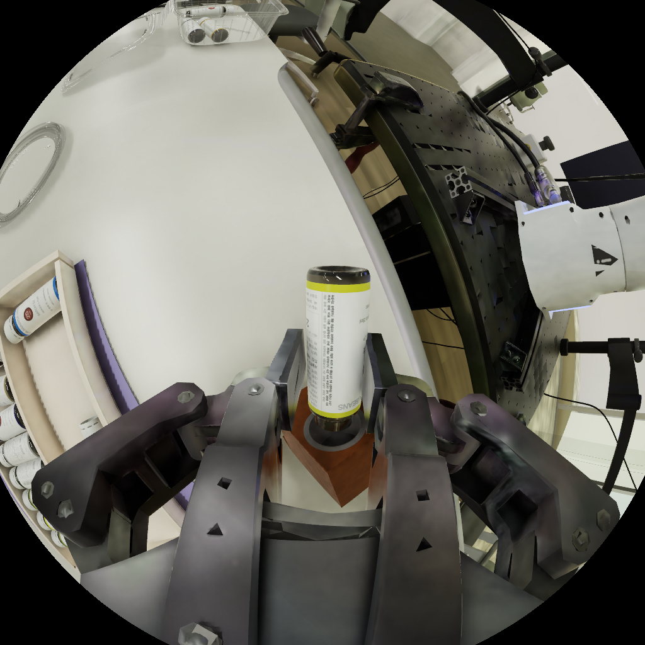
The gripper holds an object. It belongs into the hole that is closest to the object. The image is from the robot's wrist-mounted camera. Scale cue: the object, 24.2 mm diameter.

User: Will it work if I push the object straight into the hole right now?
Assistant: No. Swing the object's rear end 12° to the left and 6° toward the viewer, pivoting on its leading end. Then guide it straight in.

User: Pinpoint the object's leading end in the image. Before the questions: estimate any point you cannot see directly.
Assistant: [333, 418]

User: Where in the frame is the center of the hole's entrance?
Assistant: [334, 425]

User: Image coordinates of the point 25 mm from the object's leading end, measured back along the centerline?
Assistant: [335, 375]

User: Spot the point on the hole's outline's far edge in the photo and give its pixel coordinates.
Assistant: [330, 407]

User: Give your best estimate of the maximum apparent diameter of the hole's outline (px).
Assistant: 53

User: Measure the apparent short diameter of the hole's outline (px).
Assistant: 39

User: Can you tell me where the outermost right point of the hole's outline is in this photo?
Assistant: [360, 418]

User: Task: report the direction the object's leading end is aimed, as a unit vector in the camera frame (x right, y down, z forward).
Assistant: [-0.01, 0.95, 0.33]

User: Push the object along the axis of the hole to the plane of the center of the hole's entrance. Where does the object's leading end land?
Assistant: [335, 425]

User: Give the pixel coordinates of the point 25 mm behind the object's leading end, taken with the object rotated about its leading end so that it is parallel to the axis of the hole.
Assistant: [324, 380]

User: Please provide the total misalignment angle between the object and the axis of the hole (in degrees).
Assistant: 13
